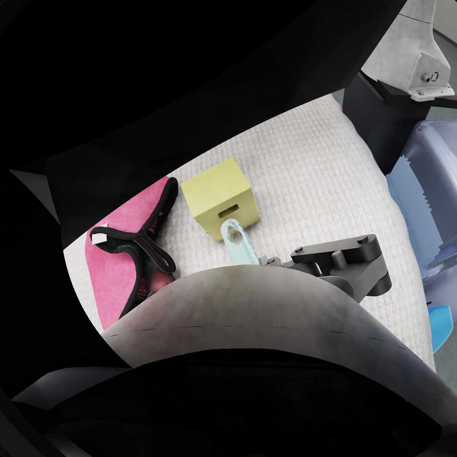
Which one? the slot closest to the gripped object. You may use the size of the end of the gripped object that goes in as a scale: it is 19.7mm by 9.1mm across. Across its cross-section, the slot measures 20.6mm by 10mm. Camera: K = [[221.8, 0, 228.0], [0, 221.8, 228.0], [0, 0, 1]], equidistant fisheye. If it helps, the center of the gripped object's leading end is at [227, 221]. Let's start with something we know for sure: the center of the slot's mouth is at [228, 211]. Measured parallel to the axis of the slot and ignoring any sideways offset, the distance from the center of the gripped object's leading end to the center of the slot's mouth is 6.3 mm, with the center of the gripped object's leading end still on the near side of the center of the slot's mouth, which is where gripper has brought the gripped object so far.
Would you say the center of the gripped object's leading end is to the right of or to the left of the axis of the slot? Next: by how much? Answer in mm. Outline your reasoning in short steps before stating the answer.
Leading end at [227, 221], slot at [228, 211]
Gap along the axis ≈ 6.3 mm
Pushed straight in, it lands at [225, 216]
Its miss has a component of 5.0 px to the left
Scale that way ≈ 1.08 px/mm
Offset = 5.0 / 1.08 = 4.6 mm
So: 4.6 mm left
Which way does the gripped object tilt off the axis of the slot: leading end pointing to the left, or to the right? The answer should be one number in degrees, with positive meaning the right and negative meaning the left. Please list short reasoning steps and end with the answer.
Leading end at [227, 221]
30 mm back along its center line: [240, 249]
If it were straight, that would be at [241, 248]
The difference has a component of 0.5 px to the left
At about 1.16 px/mm, that's 0.5 / 1.16 = 0.4 mm
Its tail end leans asin(0.4 / 30) = 1° that way, so its leading end points to the right
So: 1
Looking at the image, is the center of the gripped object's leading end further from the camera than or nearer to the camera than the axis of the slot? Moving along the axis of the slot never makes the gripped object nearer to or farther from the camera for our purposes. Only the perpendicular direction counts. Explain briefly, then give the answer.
Leading end at [227, 221], slot at [228, 211]
Gap along the axis ≈ 6.3 mm
Pushed straight in, it lands at [225, 216]
Its miss has a component of 3.1 px further from the camera
Scale that way ≈ 0.54 px/mm
Offset = 3.1 / 0.54 = 5.7 mm
So: further
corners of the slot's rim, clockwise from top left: [216, 214], [237, 203], [239, 208], [220, 218]
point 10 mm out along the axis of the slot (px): [232, 219]
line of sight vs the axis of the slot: 59°
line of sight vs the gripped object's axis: 61°
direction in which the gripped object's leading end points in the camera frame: [-0.37, -0.81, 0.46]
